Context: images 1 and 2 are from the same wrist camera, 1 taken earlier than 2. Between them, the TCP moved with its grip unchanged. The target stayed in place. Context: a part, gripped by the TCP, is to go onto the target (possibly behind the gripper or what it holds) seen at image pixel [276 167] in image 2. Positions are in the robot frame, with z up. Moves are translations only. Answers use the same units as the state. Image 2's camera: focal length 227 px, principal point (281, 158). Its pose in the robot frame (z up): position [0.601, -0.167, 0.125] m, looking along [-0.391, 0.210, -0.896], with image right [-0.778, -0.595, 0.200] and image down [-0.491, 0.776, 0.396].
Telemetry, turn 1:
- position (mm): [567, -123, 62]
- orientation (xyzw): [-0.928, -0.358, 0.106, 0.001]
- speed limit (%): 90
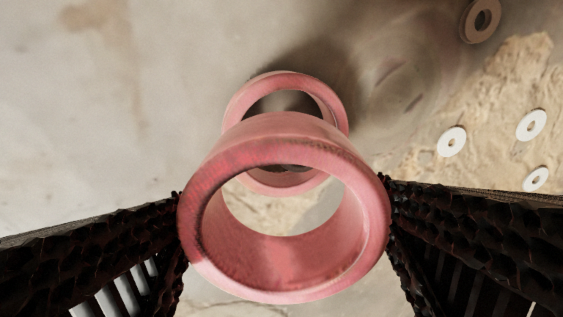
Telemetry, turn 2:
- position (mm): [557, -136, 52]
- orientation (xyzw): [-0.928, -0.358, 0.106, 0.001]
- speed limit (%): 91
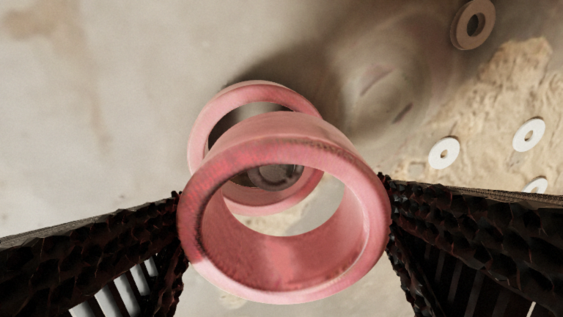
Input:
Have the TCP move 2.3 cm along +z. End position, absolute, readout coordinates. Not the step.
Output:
[557, -136, 75]
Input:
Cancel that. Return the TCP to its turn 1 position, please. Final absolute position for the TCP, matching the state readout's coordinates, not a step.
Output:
[567, -123, 62]
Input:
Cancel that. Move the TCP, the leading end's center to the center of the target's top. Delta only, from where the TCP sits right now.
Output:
[4, -4, -11]
